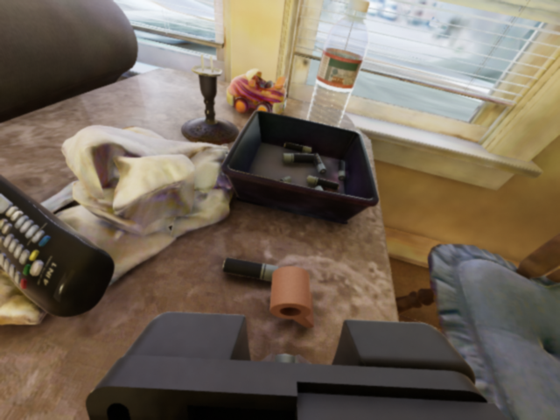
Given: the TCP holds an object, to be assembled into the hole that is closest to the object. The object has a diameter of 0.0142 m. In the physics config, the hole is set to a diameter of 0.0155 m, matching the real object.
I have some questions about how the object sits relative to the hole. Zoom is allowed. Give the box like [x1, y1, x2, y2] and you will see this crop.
[230, 290, 330, 390]
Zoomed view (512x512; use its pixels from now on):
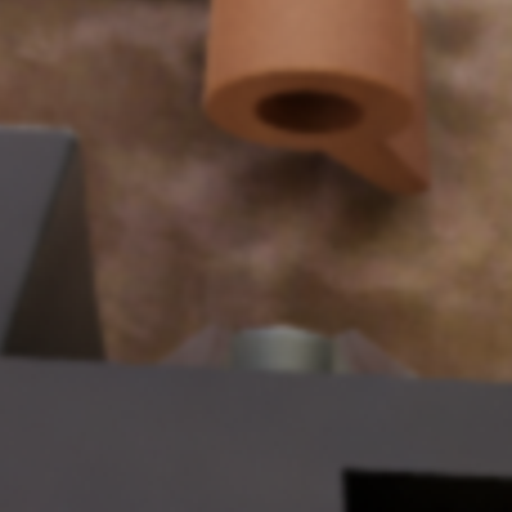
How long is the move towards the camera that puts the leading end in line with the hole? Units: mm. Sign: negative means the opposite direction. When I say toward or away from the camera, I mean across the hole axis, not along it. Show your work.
Leading end at [283, 330], hole at [309, 112]
Gap along the axis ≈ 25.4 mm
Pushed straight in, it lands at [288, 124]
Its miss has a component of 12.7 px further from the camera
Scale that way ≈ 2.7 px/mm
Offset = 12.7 / 2.7 = 4.7 mm
Answer: 4.7
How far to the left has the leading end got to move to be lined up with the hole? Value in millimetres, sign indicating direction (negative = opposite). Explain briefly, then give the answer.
Leading end at [283, 330], hole at [309, 112]
Gap along the axis ≈ 25.4 mm
Pushed straight in, it lands at [288, 124]
Its miss has a component of 20.3 px to the left
Scale that way ≈ 7.12 px/mm
Offset = 20.3 / 7.12 = 2.9 mm
Answer: -2.9
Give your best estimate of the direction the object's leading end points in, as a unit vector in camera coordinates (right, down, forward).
[0.06, -0.71, 0.70]
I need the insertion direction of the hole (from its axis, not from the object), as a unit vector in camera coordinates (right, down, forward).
[0.05, -0.71, 0.71]
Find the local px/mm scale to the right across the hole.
7.2
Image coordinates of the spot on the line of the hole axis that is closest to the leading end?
[306, 322]
